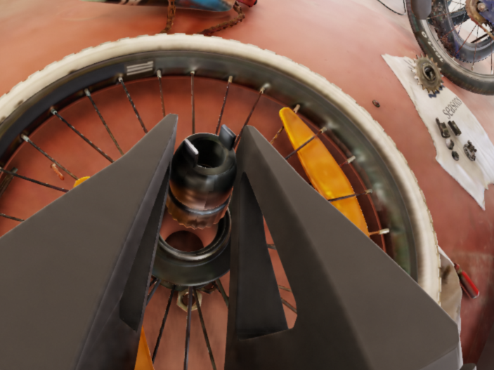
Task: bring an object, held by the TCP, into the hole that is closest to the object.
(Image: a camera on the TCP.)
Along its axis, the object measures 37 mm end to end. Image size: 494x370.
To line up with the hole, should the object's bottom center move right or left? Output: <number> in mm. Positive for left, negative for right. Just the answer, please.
1.7
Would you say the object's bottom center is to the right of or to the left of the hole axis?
right
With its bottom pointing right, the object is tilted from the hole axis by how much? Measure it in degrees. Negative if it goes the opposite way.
-1
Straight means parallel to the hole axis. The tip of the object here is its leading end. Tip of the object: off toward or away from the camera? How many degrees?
Toward, 8°
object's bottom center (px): (195, 204)
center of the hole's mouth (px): (188, 218)
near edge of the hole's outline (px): (181, 254)
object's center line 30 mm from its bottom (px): (207, 153)
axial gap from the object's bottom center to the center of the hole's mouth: 16.7 mm
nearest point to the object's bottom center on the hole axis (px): (191, 203)
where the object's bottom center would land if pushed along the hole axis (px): (192, 218)
